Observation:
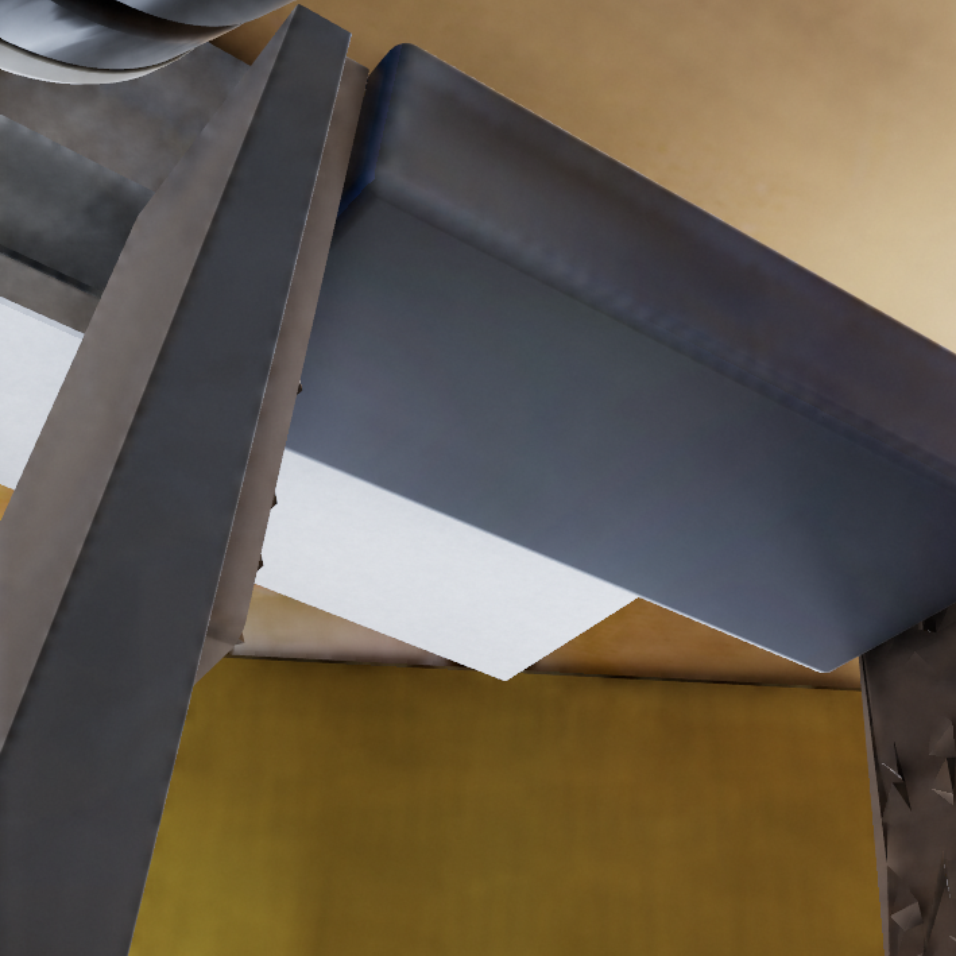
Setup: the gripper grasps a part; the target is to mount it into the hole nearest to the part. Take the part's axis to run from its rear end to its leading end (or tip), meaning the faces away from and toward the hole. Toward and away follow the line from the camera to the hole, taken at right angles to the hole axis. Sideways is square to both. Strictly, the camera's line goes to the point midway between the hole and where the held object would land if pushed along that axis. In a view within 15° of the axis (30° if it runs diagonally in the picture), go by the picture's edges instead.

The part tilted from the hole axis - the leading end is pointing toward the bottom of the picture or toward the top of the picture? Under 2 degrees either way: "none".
none
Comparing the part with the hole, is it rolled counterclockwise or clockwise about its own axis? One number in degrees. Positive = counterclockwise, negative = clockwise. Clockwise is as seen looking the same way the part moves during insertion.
0
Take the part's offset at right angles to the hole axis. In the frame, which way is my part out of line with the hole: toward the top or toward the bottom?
bottom
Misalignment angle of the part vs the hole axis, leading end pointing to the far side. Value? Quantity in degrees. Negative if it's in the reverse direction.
+1
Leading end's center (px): (538, 487)
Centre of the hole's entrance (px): (183, 270)
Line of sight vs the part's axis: 45 degrees
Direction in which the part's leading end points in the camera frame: [-0.62, 0.52, 0.58]
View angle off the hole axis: 42 degrees
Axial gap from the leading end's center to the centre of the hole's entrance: 29.2 mm
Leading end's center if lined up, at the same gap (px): (328, 107)
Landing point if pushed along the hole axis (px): (363, 617)
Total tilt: 1 degree
